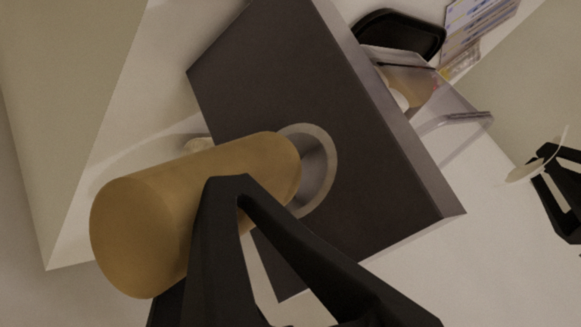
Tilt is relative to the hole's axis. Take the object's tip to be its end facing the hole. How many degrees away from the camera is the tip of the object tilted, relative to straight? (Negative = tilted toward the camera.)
5°
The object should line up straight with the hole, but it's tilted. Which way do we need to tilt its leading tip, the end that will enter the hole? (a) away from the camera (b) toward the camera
b
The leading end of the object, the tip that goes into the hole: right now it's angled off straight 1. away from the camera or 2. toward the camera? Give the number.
1
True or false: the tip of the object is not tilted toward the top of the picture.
False
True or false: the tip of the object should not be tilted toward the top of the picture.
True
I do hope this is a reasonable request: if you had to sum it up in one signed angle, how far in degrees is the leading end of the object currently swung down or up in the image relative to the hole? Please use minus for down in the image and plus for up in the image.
+18°
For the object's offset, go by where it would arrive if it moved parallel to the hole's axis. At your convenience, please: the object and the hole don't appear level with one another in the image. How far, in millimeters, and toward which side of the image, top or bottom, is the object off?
Toward the bottom, 1.0 mm
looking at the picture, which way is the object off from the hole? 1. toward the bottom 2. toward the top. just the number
1
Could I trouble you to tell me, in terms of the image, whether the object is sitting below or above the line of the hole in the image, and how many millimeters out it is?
Below, 1.0 mm
